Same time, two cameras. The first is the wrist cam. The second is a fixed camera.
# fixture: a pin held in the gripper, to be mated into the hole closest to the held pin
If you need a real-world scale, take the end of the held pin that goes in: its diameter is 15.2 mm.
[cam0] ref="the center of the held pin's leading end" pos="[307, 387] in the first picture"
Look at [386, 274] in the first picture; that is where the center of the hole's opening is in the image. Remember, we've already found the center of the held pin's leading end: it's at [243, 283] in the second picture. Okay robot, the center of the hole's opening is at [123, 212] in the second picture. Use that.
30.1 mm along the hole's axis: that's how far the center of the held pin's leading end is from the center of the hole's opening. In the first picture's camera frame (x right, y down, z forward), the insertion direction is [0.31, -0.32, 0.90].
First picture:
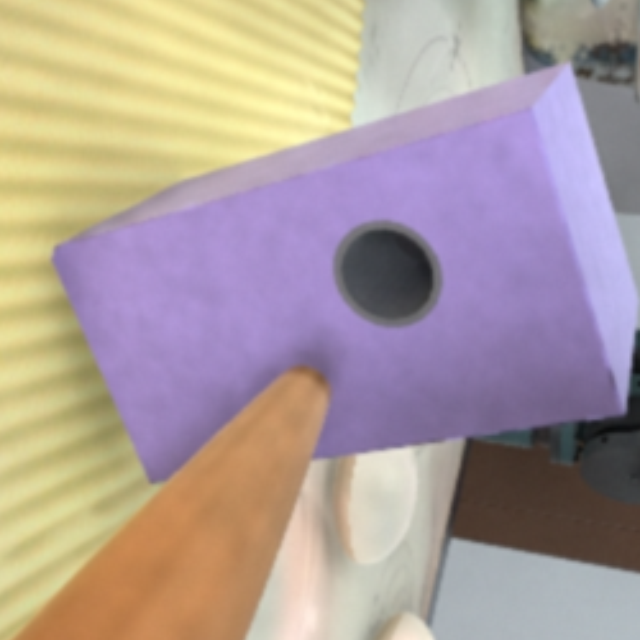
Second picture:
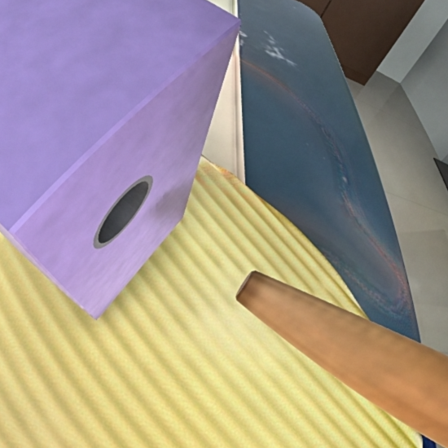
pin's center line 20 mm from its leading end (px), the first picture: [252, 472]
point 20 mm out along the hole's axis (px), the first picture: [347, 321]
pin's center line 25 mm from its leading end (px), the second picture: [333, 337]
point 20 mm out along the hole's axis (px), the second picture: [197, 269]
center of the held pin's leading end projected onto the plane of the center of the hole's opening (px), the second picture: [139, 204]
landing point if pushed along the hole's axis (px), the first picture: [372, 306]

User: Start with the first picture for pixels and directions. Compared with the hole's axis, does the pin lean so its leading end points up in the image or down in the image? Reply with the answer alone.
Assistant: up

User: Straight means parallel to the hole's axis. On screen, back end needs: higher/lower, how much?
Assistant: Higher, 4°

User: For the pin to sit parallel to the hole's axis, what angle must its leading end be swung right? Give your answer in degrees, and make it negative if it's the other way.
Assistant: 2

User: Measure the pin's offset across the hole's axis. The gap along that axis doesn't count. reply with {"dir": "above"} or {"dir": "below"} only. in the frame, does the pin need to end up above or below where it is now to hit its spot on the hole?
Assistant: {"dir": "above"}

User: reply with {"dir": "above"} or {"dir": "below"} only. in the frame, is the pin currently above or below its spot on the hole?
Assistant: {"dir": "below"}

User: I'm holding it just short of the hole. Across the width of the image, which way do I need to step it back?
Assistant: To the right.

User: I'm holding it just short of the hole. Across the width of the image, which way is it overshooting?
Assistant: To the left.

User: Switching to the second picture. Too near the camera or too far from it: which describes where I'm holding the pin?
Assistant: Too far from it.

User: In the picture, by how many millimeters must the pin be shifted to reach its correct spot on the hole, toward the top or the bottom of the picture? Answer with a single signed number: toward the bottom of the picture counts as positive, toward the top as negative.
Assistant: +4 mm

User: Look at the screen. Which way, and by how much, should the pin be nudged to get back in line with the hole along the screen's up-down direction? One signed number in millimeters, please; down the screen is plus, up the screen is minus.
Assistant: +4 mm

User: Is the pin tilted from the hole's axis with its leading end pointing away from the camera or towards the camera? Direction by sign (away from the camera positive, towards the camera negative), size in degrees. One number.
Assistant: -1

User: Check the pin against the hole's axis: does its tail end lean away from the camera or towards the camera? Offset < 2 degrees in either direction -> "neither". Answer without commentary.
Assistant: neither
